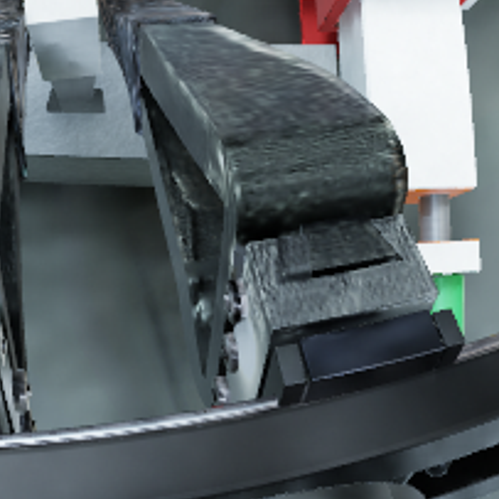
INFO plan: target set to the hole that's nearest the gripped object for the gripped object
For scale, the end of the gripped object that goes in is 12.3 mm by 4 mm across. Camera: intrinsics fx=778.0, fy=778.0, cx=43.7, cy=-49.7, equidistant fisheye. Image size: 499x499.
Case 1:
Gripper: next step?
Roll the gripped object 9.6° clockwise, as seen from its top. Move the gripped object 1.8 mm closer to the camera. Then guide it straight in.
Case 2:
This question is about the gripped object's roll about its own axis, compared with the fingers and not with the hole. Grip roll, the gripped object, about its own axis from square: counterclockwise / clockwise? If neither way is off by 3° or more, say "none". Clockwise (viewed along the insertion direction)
none
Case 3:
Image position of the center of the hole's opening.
(76, 100)
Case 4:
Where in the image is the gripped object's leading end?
(75, 93)
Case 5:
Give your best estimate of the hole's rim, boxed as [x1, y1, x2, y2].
[46, 87, 105, 113]
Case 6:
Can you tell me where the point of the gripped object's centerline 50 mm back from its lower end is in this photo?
(63, 22)
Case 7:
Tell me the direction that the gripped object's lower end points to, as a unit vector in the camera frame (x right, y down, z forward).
[0.08, 0.45, 0.89]
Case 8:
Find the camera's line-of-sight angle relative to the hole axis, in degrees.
15.8°
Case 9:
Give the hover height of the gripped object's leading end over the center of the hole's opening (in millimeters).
0.1 mm
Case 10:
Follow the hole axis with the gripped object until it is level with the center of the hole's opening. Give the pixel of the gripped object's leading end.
(75, 93)
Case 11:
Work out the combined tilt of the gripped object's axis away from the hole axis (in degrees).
1.4°
